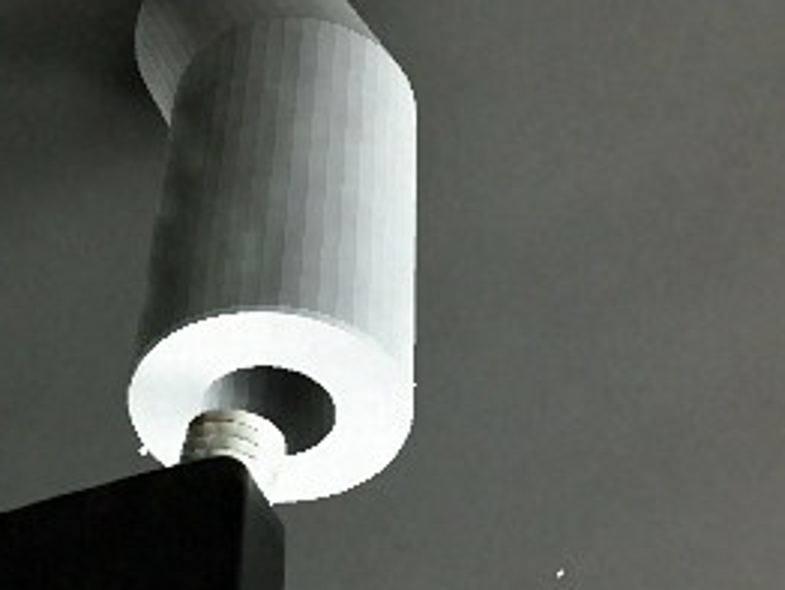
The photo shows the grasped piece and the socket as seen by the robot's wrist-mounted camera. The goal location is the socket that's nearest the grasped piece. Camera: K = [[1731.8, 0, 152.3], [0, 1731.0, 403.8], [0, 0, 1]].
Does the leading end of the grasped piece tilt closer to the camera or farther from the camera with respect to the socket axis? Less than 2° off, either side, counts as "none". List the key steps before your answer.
If it were straight, the grasped piece would be seen about 49° from end-on
It's seen about 54° from end-on
Its rear end leans 54 - 49 = 5° farther from the camera, so its leading end points closer to the camera
So: closer

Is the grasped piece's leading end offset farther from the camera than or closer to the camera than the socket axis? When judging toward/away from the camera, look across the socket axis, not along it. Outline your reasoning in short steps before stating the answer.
Leading end at [235, 440], socket at [268, 412]
Gap along the axis ≈ 5.0 mm
Pushed straight in, it lands at [240, 391]
Its miss has a component of 18.0 px closer to the camera
Scale that way ≈ 8.75 px/mm
Offset = 18.0 / 8.75 = 2.1 mm
So: closer
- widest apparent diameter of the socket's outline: 137 px
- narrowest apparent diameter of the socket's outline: 91 px
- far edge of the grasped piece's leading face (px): [233, 470]
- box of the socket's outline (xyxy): [200, 365, 336, 457]
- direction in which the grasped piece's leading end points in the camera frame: [0.23, -0.77, 0.60]
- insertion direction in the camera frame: [0.11, -0.74, 0.67]
